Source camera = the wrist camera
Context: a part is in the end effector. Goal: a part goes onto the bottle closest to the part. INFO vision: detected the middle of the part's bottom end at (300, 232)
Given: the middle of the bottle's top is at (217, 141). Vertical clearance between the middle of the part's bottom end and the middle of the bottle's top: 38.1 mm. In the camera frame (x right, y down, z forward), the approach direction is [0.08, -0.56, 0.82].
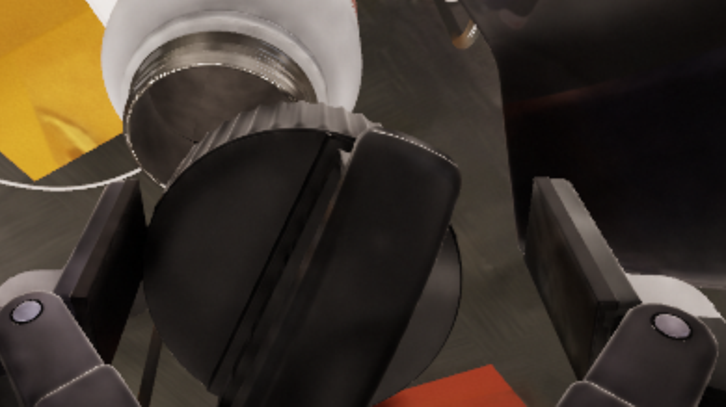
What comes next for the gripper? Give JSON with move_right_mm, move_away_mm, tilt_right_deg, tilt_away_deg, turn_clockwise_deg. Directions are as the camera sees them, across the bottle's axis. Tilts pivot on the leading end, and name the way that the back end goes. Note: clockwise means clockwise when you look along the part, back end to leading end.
{"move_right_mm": -25.0, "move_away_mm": 6.4, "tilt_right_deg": 3, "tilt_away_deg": 22, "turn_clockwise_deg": 0}
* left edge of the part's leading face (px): (165, 213)
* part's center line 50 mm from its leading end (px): (293, 362)
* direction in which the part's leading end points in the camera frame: [0.10, -0.21, 0.97]
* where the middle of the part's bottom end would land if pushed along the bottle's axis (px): (302, 134)
